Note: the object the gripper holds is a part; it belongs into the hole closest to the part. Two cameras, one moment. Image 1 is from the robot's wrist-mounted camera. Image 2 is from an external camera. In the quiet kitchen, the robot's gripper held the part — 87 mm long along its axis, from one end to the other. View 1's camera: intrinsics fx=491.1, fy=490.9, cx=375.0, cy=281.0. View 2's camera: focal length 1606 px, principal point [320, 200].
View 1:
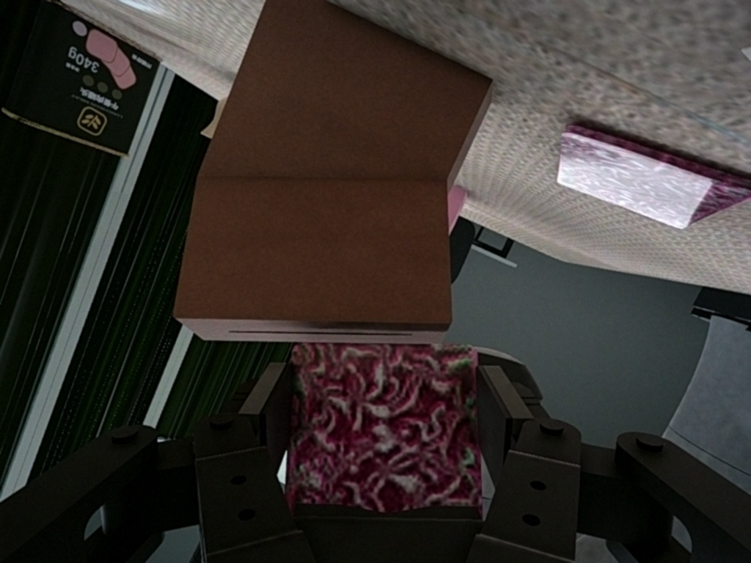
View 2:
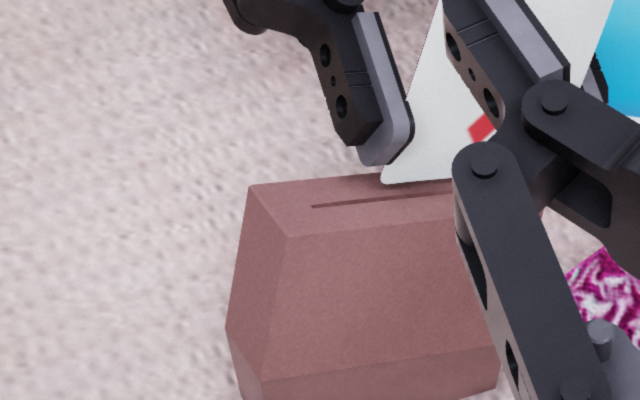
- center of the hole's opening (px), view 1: [320, 333]

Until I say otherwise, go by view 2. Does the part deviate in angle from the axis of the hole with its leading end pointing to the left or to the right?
left

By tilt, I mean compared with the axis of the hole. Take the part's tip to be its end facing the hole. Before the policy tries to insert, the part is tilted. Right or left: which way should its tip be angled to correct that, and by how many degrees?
Right, 5 degrees
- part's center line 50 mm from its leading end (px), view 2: [517, 29]

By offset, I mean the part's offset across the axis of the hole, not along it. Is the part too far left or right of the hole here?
right

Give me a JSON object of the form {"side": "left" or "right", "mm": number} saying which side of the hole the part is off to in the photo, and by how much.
{"side": "right", "mm": 15.3}
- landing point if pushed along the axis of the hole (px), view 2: [462, 186]
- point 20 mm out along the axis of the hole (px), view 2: [418, 134]
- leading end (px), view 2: [465, 176]

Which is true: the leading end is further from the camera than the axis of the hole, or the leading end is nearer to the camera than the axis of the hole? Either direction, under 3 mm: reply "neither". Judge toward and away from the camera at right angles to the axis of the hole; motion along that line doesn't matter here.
further

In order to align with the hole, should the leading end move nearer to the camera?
yes
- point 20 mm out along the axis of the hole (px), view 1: [316, 397]
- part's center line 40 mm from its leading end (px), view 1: [383, 481]
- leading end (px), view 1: [384, 343]

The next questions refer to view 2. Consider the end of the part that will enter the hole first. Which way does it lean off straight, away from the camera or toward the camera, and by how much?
Away from the camera, 6°
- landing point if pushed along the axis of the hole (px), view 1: [384, 332]
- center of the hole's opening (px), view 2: [404, 196]

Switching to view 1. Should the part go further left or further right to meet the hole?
left

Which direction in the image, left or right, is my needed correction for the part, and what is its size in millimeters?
Left, 20.2 mm
